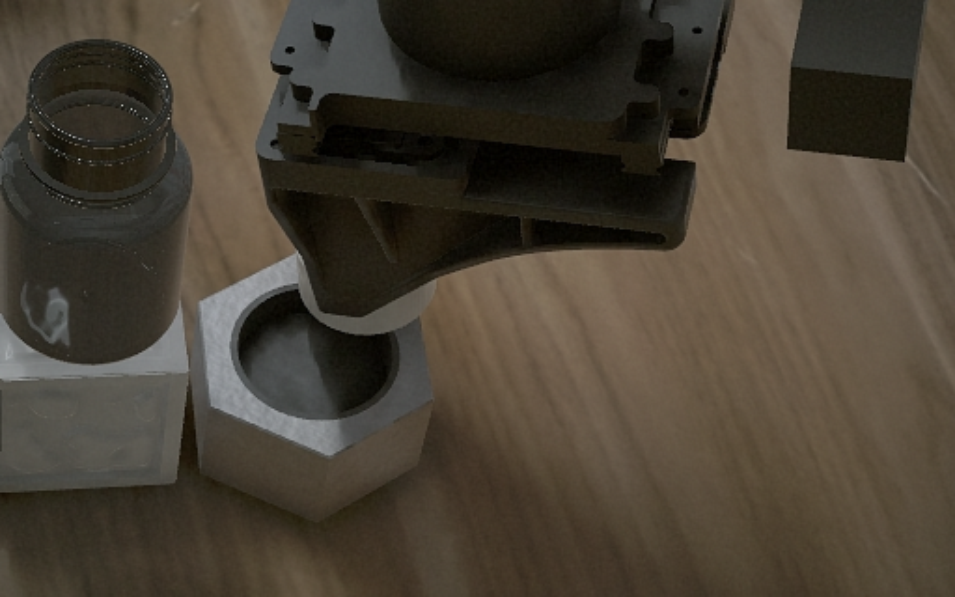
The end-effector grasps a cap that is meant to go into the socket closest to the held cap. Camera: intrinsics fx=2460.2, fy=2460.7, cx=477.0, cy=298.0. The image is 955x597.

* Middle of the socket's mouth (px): [315, 350]
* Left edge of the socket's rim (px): [238, 335]
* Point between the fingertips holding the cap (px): [362, 254]
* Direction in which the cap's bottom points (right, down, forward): [0.00, 0.62, 0.78]
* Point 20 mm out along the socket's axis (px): [323, 305]
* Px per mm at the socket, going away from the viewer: 3.0
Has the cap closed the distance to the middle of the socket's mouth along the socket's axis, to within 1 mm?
No
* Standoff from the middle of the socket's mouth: 8.1 mm
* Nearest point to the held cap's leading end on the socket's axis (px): [318, 332]
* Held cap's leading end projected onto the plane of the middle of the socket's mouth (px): [364, 298]
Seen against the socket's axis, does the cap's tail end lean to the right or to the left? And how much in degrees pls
9° left
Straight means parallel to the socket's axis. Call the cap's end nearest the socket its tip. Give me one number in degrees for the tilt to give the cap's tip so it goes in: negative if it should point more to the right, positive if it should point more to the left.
+9°
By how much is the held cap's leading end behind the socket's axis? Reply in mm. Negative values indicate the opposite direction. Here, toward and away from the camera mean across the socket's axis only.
20.4
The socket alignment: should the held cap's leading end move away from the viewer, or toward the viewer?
Toward
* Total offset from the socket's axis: 22.8 mm
